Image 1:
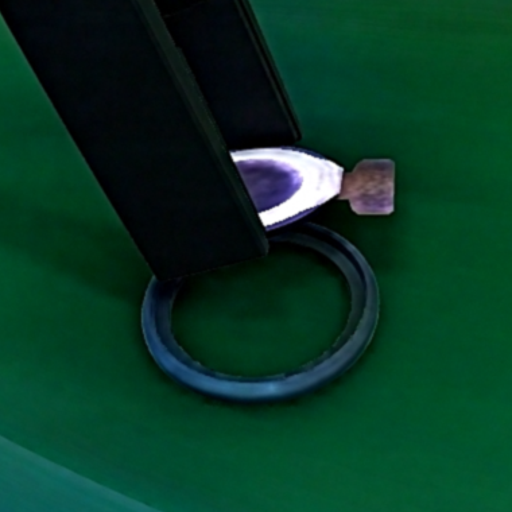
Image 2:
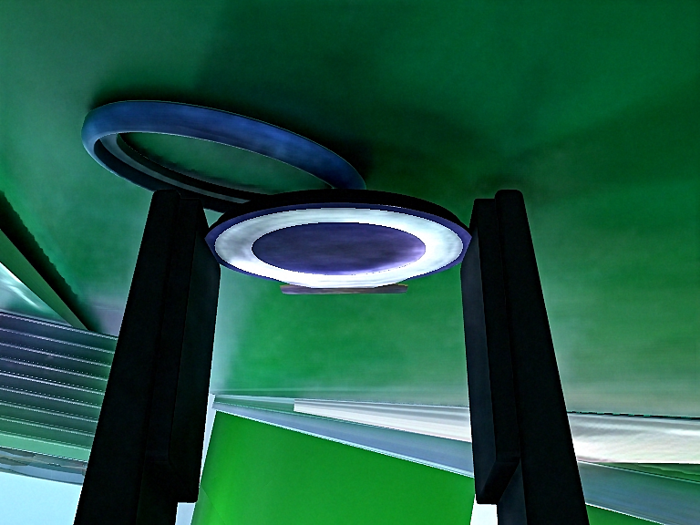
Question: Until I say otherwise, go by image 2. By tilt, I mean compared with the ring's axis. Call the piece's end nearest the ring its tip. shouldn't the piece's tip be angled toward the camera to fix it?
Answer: yes
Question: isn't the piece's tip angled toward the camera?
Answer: no
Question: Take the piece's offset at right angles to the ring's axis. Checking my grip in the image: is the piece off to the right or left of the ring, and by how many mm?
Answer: Right, 22 mm
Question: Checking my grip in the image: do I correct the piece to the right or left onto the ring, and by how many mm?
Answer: Left, 22 mm
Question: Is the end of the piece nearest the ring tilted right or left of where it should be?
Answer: left
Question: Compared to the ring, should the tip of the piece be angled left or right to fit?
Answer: Right.
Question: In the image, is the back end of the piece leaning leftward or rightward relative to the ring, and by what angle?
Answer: Rightward, 10°
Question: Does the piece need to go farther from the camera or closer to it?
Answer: Farther from the camera, by 3 mm.
